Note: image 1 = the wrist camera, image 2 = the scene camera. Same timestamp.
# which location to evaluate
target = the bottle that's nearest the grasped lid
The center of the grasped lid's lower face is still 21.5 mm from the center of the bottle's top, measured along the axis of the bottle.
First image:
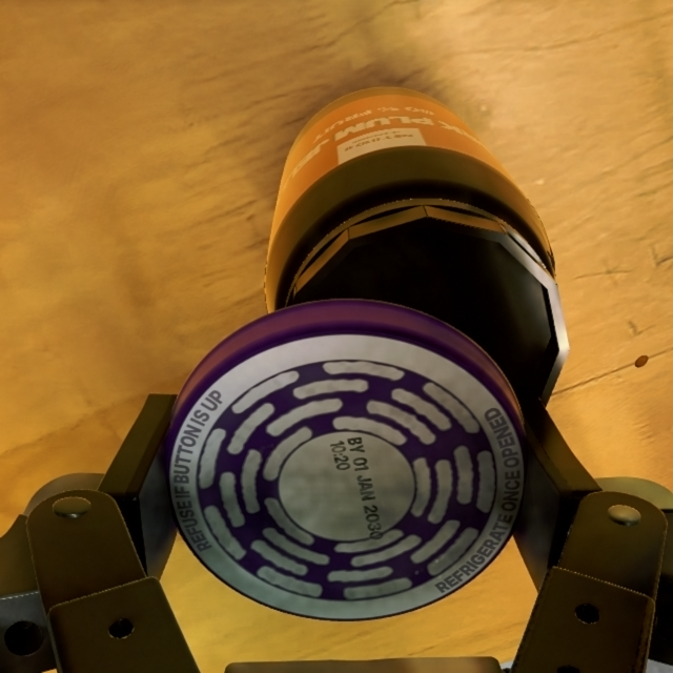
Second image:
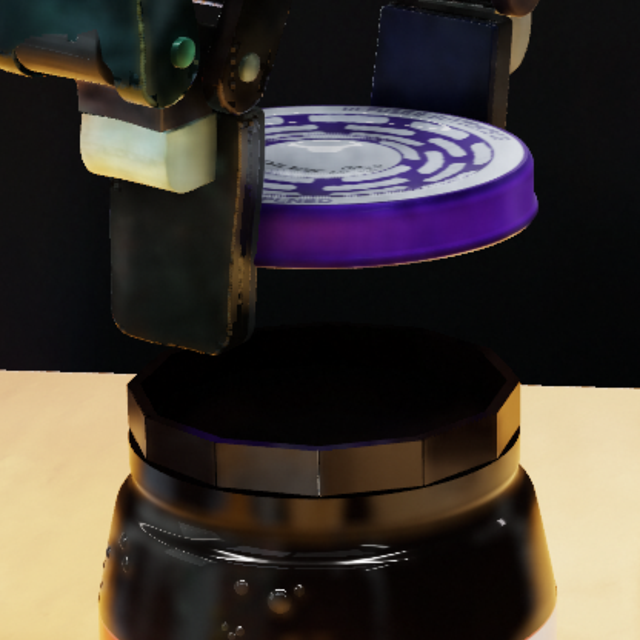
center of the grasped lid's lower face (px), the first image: (346, 459)
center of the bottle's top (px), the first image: (424, 354)
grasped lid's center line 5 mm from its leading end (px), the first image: (346, 476)
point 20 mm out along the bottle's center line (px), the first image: (436, 406)
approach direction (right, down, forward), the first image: [-0.01, -0.45, 0.89]
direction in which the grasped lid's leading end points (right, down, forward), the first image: [0.00, -0.45, 0.89]
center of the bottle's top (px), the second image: (325, 381)
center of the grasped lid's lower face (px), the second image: (324, 210)
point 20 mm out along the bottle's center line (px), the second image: (323, 255)
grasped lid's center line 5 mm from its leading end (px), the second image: (324, 179)
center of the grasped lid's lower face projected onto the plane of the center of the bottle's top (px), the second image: (327, 340)
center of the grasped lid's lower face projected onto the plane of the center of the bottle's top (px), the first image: (343, 399)

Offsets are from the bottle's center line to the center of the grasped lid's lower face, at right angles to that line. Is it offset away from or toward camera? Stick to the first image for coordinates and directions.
Away

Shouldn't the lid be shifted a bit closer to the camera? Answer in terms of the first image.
Yes

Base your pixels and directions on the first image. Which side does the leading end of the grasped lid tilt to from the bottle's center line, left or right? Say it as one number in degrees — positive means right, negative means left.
1

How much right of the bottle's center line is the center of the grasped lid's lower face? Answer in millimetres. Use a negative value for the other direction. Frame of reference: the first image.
-17.9

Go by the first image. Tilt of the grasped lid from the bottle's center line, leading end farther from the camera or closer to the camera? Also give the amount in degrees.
0°
